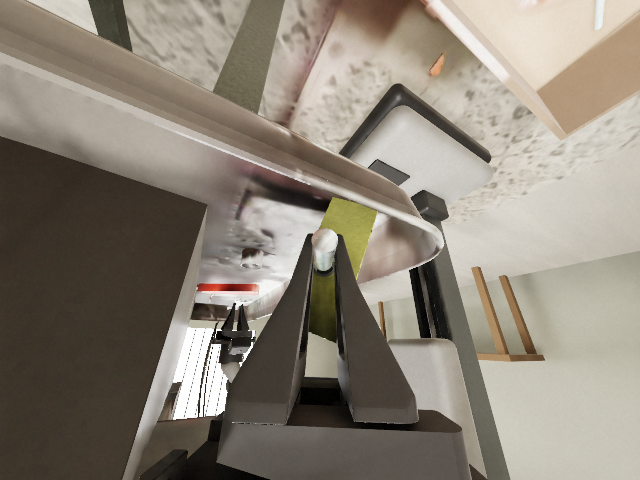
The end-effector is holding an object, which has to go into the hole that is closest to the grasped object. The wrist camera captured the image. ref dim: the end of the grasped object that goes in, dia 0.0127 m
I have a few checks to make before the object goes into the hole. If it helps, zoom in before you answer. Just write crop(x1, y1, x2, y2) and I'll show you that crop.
crop(270, 220, 370, 320)
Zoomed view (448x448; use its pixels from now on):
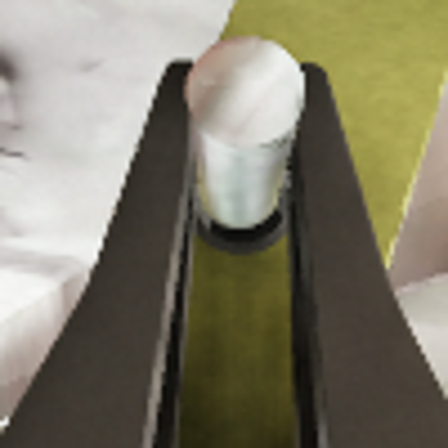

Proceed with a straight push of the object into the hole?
No. Swing the object's tail end 4 deg left and 4 deg away from the camera, pivoting on its leading end. Then slide it straight in.
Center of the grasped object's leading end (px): [239, 191]
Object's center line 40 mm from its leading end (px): [245, 91]
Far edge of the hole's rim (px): [234, 157]
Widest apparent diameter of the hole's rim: 91 px
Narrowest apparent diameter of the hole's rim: 86 px
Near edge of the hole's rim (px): [249, 242]
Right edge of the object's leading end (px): [277, 185]
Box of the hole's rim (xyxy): [196, 156, 287, 243]
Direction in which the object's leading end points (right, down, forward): [0.00, 0.39, 0.92]
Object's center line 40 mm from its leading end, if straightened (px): [218, 71]
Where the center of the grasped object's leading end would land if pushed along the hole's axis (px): [240, 198]
